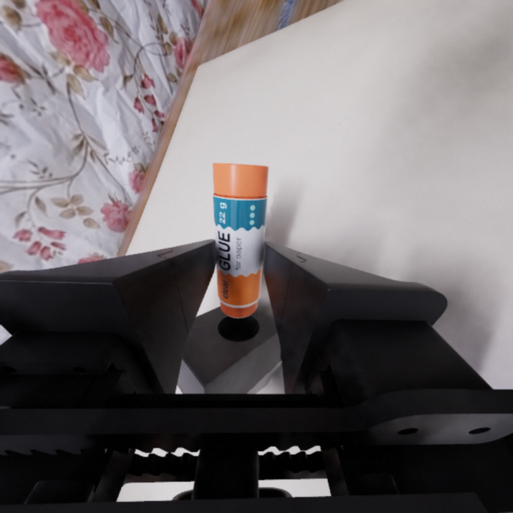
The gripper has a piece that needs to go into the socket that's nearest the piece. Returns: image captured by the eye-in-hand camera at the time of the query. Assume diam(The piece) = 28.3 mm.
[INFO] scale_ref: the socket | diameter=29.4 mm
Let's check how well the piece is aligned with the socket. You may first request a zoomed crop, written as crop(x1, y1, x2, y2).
crop(120, 140, 390, 410)
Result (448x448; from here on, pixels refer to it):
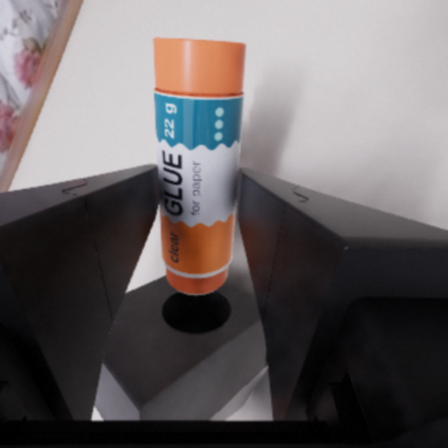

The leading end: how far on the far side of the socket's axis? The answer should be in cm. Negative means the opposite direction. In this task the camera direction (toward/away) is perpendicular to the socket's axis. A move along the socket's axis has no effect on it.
0.20

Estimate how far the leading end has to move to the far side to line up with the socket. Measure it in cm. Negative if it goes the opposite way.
-0.20

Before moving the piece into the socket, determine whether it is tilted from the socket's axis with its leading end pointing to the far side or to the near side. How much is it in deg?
Far side, 8.5°
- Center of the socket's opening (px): (196, 308)
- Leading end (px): (197, 276)
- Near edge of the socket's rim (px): (196, 333)
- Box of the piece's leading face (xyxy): [168, 259, 224, 297]
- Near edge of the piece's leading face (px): (196, 297)
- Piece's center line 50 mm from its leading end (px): (198, 165)
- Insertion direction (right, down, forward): [-0.05, 0.96, 0.29]
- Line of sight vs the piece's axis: 49.1°
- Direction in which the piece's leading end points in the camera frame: [-0.05, 0.90, 0.43]
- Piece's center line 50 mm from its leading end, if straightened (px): (199, 159)
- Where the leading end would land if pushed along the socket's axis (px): (196, 305)
